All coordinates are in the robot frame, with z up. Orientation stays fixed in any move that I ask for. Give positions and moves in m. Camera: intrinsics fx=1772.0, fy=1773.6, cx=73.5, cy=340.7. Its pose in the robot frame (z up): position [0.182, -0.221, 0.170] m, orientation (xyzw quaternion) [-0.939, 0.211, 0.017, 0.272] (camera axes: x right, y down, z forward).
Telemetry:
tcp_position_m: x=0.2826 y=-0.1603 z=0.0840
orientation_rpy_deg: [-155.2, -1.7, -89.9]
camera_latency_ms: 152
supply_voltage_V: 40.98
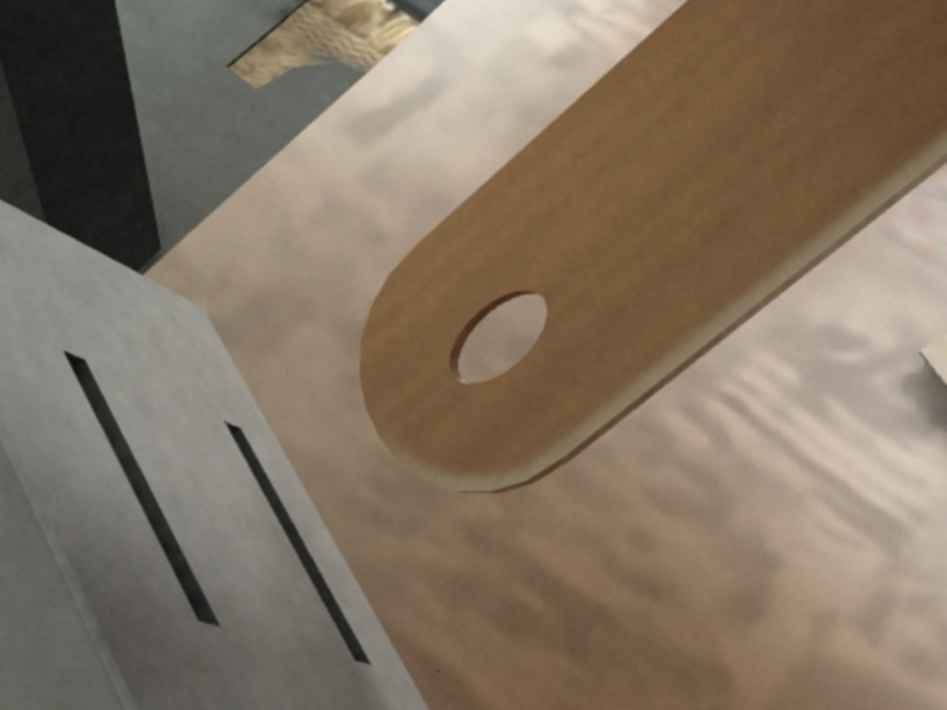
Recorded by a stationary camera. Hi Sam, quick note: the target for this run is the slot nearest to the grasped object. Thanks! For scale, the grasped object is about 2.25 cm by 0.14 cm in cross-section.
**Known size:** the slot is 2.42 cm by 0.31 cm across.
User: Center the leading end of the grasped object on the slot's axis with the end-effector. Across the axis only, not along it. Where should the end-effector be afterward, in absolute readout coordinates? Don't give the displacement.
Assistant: x=0.2823 y=-0.1632 z=0.0846
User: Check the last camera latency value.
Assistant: 152 ms
